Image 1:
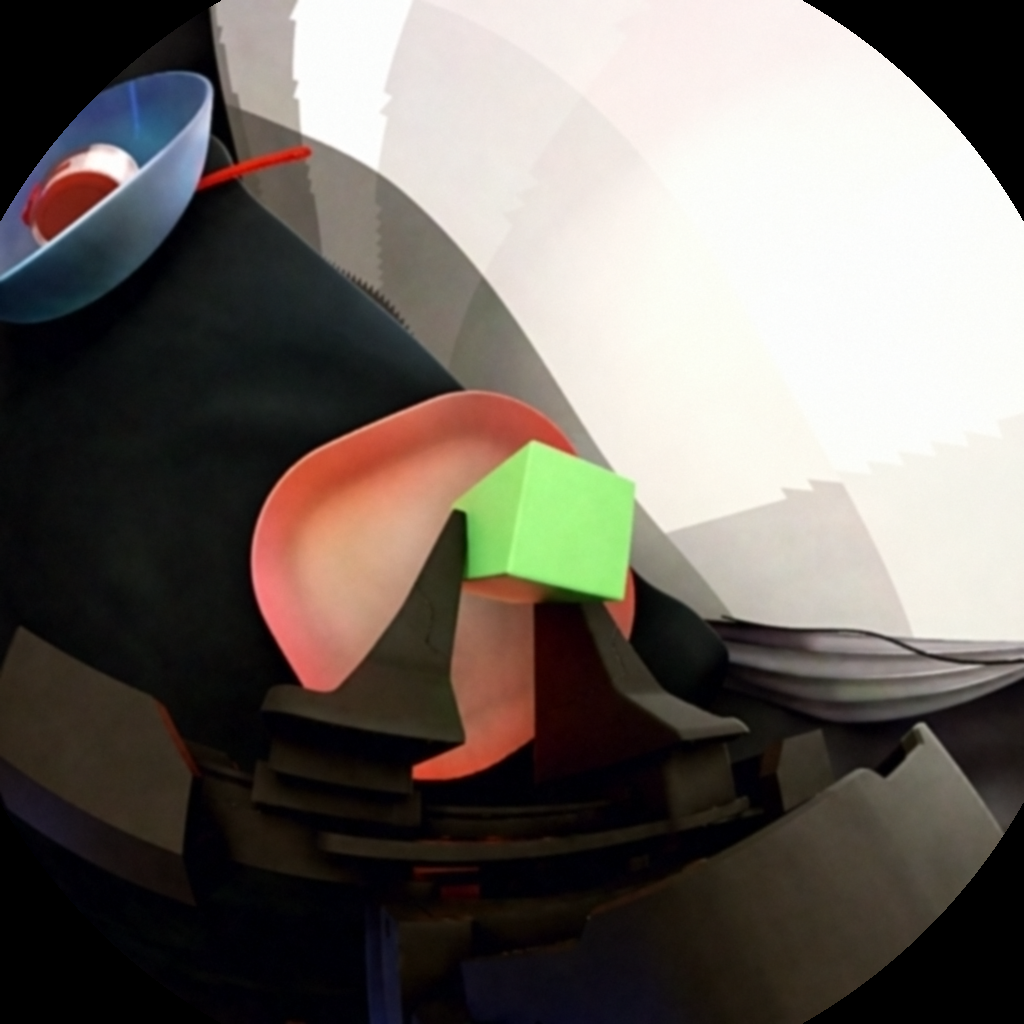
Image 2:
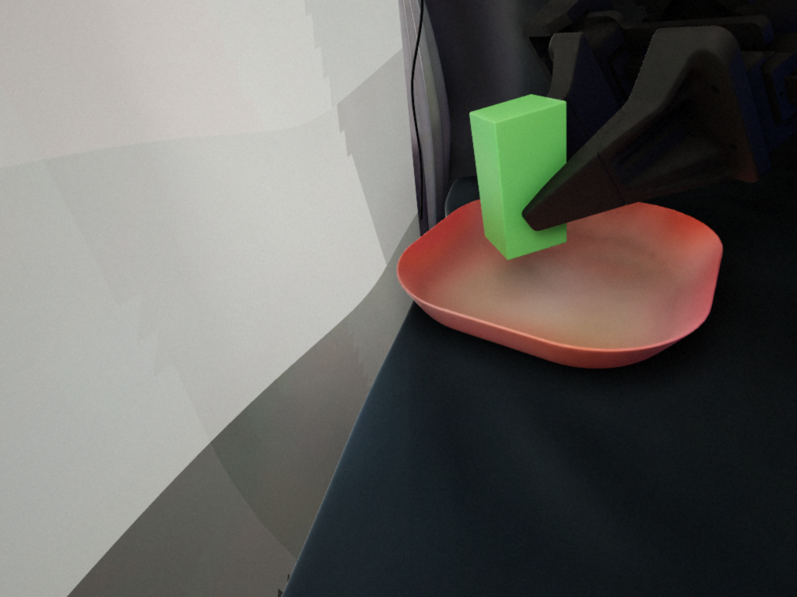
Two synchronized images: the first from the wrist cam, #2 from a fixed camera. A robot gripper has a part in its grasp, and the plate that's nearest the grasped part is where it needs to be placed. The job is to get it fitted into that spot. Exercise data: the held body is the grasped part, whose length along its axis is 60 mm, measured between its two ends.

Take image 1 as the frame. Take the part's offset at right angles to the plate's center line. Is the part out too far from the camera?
Yes
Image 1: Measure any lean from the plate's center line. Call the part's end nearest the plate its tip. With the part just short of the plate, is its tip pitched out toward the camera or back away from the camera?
Out toward the camera
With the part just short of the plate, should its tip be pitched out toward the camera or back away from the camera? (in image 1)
Back away from the camera
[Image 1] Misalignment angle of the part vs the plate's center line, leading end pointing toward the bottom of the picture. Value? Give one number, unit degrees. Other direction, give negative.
5
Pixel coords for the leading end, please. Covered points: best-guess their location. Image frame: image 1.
[482, 553]
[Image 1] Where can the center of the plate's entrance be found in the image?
[464, 588]
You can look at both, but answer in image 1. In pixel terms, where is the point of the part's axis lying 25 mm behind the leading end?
[512, 544]
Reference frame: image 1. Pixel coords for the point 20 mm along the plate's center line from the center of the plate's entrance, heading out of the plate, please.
[481, 591]
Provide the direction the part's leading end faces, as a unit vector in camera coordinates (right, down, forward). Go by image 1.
[-0.41, 0.20, 0.89]
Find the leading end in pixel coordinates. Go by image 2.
[523, 239]
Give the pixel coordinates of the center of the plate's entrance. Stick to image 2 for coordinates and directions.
[549, 247]
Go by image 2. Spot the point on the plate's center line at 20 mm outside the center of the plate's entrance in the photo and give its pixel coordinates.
[552, 208]
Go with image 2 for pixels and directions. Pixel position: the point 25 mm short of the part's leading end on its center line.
[520, 189]
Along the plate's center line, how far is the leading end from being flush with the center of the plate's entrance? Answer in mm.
6.3 mm
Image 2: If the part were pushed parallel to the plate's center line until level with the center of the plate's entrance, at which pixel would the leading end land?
[523, 250]
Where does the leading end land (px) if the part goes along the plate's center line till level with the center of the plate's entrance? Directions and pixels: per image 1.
[477, 554]
